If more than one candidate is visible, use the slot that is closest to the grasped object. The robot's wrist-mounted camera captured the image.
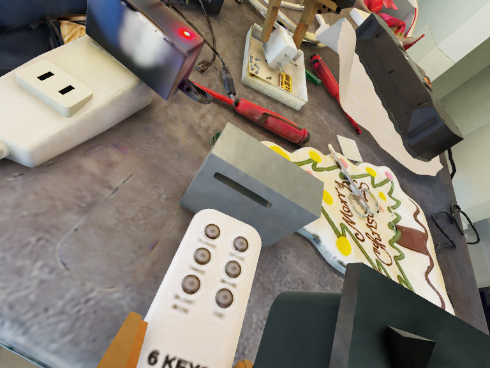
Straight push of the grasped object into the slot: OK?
Not yet. Twist the grasped object 7° clockwise, as seen from its rear end. Then slide it straight in.
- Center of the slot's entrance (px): (243, 190)
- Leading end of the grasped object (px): (232, 219)
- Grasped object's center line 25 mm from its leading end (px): (216, 262)
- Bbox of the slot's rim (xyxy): [213, 172, 272, 208]
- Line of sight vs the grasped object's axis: 59°
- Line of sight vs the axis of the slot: 52°
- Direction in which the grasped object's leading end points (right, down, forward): [0.26, -0.73, 0.63]
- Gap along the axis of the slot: 20.5 mm
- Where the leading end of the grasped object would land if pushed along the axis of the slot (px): (243, 190)
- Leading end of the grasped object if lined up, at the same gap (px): (232, 219)
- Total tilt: 1°
